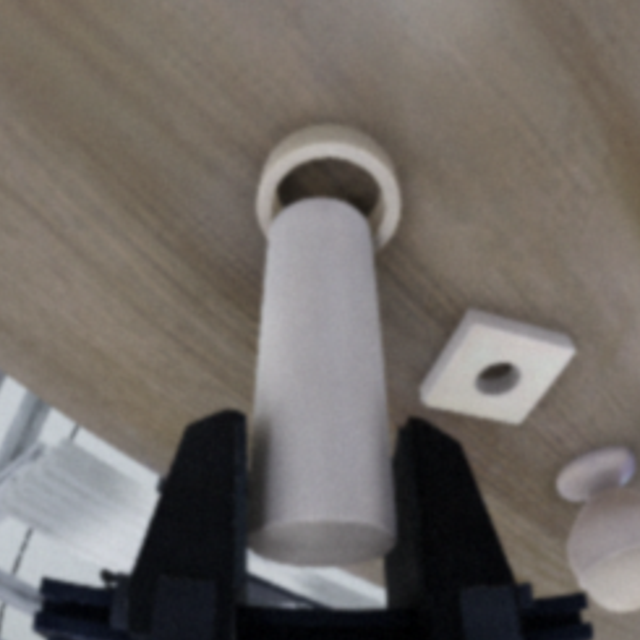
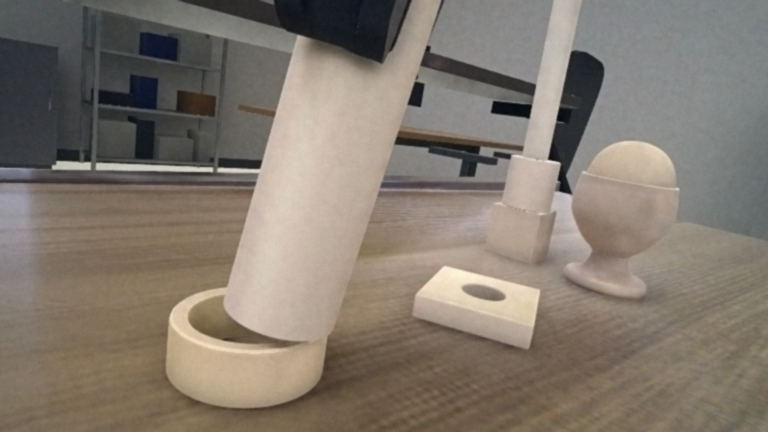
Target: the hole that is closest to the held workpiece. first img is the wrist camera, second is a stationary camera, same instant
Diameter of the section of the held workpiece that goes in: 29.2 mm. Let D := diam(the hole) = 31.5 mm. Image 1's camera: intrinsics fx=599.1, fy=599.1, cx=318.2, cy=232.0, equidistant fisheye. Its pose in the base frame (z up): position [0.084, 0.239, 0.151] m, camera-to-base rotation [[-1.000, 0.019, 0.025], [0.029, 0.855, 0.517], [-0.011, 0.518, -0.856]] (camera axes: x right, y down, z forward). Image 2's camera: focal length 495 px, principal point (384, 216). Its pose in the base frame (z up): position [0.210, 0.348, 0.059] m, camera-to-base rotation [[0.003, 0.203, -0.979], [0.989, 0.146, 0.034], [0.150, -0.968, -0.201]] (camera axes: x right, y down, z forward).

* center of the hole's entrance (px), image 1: (328, 210)
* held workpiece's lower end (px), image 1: (319, 237)
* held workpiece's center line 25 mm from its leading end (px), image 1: (320, 301)
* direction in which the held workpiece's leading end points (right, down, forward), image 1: [-0.01, -0.65, 0.76]
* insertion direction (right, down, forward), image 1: [0.01, -0.52, 0.86]
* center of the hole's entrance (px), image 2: (252, 313)
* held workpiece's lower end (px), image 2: (279, 312)
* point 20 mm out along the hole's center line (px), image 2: (260, 241)
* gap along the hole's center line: 2.5 mm
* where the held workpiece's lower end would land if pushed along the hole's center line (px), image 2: (278, 321)
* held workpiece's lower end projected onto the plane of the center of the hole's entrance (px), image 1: (319, 233)
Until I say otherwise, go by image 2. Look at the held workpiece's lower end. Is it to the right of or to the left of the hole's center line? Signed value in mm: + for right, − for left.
+7.0
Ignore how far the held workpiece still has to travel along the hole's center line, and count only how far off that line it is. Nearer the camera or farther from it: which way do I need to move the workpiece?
Farther from it.
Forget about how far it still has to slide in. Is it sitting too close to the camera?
Yes
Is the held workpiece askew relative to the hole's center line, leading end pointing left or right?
left
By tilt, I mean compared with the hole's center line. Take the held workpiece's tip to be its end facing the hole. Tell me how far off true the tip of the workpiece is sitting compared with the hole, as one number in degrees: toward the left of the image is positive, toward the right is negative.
9.4°
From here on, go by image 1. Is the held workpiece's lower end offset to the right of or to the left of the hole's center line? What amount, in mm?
left, 2.5 mm
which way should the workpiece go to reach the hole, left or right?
right
